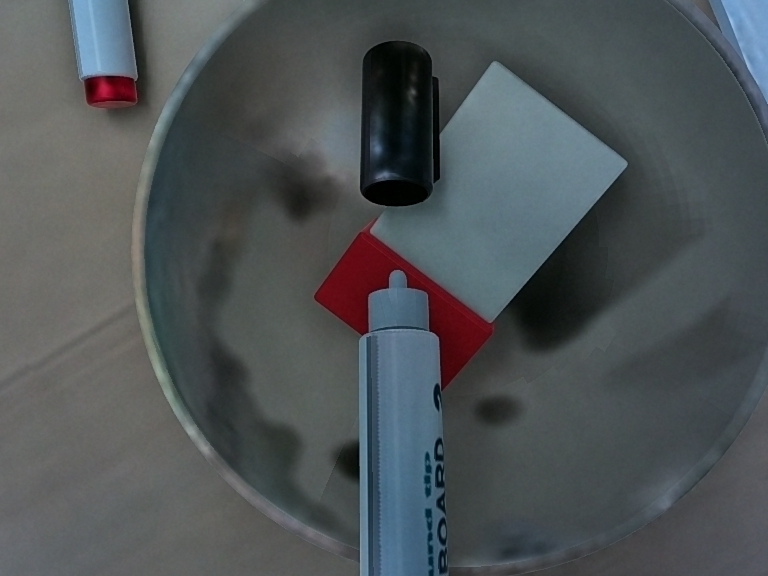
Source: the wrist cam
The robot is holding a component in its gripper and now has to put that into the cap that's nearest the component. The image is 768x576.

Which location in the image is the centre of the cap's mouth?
(396, 194)
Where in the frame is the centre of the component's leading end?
(397, 270)
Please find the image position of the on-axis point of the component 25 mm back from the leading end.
(400, 400)
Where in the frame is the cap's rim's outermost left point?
(364, 194)
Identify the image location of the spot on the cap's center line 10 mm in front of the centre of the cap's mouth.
(396, 240)
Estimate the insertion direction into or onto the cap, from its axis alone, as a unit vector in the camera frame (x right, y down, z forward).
[0.01, -0.96, 0.27]
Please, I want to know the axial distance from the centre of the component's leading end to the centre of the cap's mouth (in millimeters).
17
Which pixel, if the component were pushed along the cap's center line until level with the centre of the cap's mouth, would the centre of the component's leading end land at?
(397, 190)
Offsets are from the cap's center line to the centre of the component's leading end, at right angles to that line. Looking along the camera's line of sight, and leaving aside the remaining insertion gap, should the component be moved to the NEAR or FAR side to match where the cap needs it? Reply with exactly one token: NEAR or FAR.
FAR
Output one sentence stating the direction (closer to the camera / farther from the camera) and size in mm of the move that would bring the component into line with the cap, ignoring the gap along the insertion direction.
Move it 2 mm farther from the camera.
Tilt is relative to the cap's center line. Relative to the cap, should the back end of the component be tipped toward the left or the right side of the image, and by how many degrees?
Toward the left side, 2 degrees
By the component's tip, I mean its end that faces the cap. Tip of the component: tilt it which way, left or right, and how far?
2° to the right
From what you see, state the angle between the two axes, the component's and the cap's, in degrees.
2
